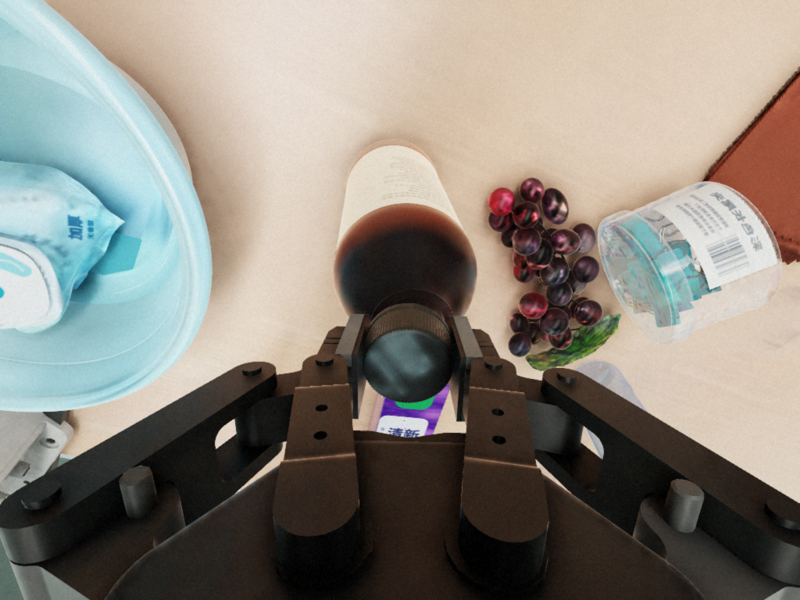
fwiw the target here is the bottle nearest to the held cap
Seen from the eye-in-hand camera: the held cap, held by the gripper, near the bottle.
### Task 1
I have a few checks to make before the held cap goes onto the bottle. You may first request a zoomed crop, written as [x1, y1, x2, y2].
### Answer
[280, 240, 480, 440]
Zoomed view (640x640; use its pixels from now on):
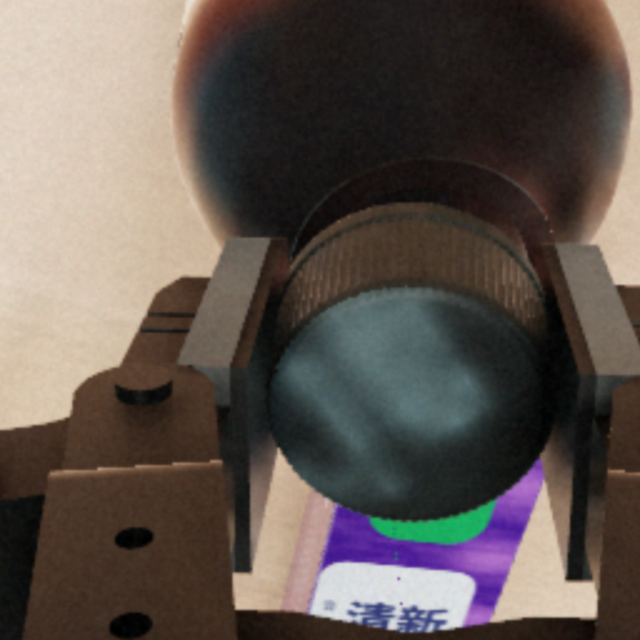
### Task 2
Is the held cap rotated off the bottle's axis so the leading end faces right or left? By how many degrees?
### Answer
right, 3.9 degrees
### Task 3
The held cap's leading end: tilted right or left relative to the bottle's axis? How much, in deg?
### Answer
right, 3.9 degrees
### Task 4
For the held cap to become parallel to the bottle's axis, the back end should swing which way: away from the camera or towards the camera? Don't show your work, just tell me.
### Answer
away
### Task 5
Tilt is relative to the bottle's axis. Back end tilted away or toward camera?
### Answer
toward
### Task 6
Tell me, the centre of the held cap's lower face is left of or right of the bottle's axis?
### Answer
left
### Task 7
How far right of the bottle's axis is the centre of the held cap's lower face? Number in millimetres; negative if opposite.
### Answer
-2.2
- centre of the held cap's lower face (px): (411, 322)
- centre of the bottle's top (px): (424, 274)
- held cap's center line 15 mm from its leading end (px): (410, 398)
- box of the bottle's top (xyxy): [290, 161, 557, 375]
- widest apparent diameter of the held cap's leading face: 271 px
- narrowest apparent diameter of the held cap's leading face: 232 px
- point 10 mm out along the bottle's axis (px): (432, 327)
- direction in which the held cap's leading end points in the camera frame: [0.02, -0.43, 0.90]
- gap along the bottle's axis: 9.1 mm
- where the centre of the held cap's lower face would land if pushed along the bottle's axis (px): (405, 274)
